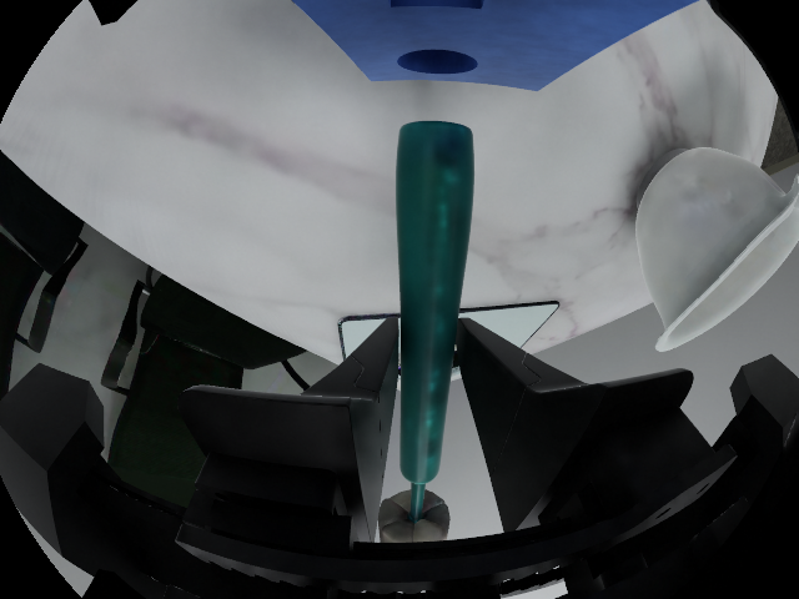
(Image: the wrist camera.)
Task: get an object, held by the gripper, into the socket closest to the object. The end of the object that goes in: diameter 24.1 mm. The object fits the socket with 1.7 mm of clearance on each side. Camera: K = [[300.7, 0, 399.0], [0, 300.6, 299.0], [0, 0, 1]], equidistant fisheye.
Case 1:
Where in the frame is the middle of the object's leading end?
[435, 126]

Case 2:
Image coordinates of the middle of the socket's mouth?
[437, 63]

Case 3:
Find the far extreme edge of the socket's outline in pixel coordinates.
[437, 73]

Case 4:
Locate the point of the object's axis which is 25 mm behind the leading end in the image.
[434, 205]

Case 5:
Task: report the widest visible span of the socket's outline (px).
81

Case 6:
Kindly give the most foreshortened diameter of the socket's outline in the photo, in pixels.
24

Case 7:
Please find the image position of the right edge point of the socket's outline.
[477, 65]

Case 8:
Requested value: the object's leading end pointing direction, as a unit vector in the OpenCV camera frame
[0.00, -0.93, -0.37]

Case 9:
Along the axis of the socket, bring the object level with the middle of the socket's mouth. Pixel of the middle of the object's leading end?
[436, 51]

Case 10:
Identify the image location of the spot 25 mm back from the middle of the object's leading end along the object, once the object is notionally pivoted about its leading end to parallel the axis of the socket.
[433, 205]

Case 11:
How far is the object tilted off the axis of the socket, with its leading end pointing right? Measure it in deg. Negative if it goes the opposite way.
-1

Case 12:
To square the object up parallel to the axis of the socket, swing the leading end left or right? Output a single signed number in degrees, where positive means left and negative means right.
-1

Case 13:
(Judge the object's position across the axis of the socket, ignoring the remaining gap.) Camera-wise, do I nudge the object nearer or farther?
farther

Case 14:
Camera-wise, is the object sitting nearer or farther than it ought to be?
nearer

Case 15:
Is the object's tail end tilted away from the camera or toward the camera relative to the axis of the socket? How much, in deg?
4° toward

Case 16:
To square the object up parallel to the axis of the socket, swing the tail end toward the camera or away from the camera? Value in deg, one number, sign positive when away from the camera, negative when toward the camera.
+4

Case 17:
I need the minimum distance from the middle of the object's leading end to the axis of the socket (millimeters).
12.2
